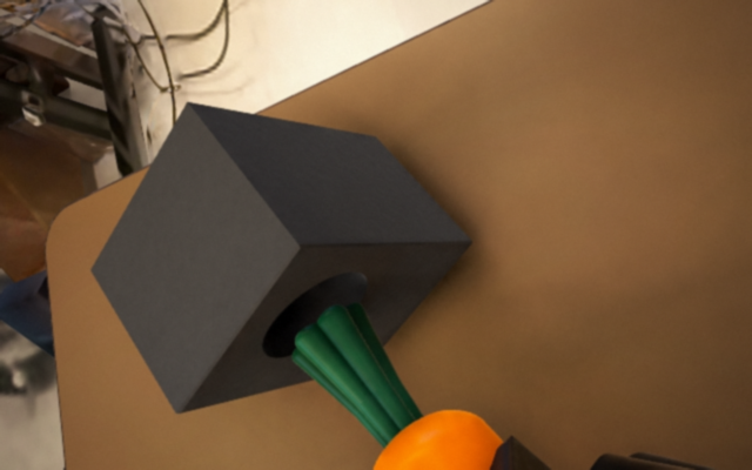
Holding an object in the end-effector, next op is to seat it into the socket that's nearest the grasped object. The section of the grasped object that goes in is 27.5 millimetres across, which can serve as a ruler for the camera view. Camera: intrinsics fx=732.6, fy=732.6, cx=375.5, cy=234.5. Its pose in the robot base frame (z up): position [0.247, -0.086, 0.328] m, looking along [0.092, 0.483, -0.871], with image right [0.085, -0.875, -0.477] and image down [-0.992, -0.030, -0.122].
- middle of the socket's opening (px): (316, 316)
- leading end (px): (323, 326)
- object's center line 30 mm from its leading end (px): (401, 428)
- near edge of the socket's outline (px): (300, 295)
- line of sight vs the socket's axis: 67 degrees
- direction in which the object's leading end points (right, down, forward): [-0.60, -0.68, 0.43]
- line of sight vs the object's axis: 68 degrees
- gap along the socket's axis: 4.0 mm
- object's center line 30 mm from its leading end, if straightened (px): (400, 430)
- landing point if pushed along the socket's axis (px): (313, 314)

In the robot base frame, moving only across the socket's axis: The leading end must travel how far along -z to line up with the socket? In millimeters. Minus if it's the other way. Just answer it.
1.9

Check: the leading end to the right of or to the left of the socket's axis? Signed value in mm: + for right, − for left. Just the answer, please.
-0.3

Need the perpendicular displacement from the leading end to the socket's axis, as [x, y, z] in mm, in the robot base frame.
[-0.4, 0.4, -1.9]

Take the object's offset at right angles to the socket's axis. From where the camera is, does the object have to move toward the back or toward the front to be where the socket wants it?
back

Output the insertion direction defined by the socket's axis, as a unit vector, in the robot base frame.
[0.67, 0.74, 0.00]
